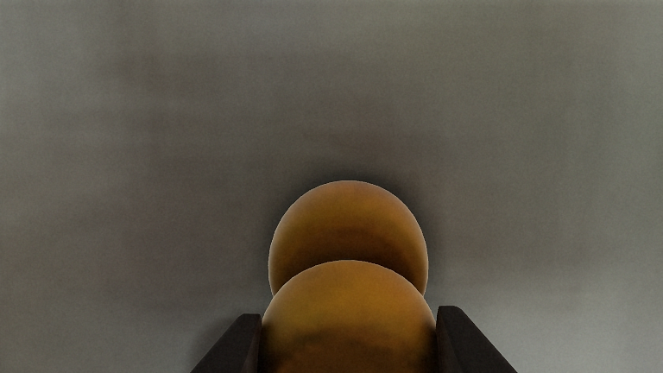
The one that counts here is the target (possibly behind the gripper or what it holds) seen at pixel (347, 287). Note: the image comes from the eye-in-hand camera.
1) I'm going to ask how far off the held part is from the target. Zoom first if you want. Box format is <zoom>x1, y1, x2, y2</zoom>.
<zoom>190, 123, 440, 373</zoom>
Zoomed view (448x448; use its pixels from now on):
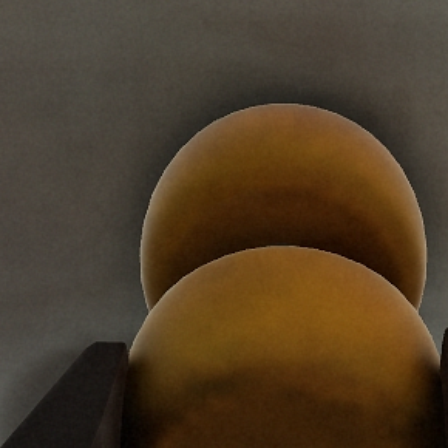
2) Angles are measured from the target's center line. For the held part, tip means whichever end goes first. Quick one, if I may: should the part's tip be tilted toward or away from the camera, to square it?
Away
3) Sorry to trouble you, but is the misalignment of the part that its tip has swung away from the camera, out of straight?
No
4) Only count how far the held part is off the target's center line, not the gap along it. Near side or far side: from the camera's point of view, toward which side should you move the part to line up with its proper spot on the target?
Near side
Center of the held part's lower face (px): [283, 352]
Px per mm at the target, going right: 10.5
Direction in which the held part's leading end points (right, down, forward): [0.02, -0.48, 0.88]
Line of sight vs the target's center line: 29 degrees
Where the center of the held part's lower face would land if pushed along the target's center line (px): [284, 324]
